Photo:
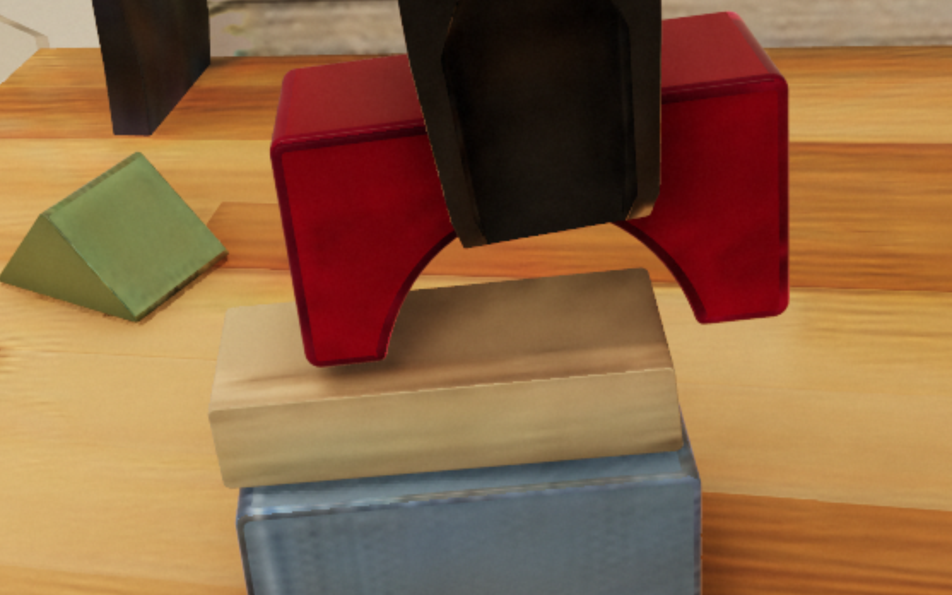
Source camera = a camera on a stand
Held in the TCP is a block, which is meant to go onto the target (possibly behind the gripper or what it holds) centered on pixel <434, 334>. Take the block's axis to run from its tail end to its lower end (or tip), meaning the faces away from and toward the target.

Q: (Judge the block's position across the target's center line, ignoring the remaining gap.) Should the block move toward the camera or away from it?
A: toward

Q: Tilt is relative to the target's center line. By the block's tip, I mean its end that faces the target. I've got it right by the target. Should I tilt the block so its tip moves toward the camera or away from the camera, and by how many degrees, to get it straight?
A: Tip away from the camera, 6°

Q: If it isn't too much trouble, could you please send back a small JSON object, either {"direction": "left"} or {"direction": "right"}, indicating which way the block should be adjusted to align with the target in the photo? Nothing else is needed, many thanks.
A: {"direction": "left"}
